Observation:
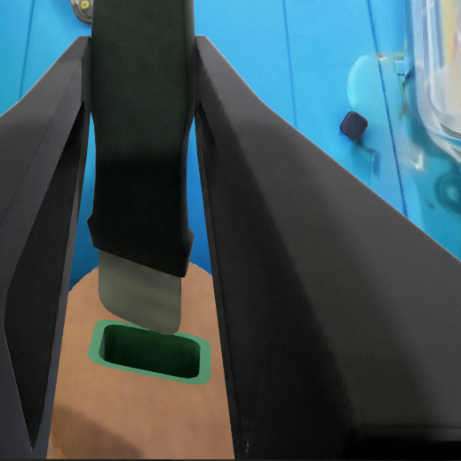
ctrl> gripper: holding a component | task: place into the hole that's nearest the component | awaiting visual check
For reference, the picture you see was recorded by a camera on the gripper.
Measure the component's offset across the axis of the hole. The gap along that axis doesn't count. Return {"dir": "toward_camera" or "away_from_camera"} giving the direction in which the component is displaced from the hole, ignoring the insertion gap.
{"dir": "toward_camera"}
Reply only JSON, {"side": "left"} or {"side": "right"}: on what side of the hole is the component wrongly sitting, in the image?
{"side": "left"}
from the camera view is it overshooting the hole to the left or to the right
to the left
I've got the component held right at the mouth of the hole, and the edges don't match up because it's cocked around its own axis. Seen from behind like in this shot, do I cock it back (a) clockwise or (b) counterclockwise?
b
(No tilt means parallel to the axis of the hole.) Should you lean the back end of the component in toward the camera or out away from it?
toward
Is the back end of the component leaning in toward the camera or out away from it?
away
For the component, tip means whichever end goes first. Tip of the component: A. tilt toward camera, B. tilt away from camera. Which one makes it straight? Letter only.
B
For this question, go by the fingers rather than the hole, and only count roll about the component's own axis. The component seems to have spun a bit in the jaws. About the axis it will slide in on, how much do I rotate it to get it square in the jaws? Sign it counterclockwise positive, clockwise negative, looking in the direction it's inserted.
22°
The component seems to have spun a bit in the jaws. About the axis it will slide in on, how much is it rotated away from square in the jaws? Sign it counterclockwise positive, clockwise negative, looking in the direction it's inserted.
-22°
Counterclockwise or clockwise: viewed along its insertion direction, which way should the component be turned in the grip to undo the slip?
It should be turned counterclockwise in the grip.
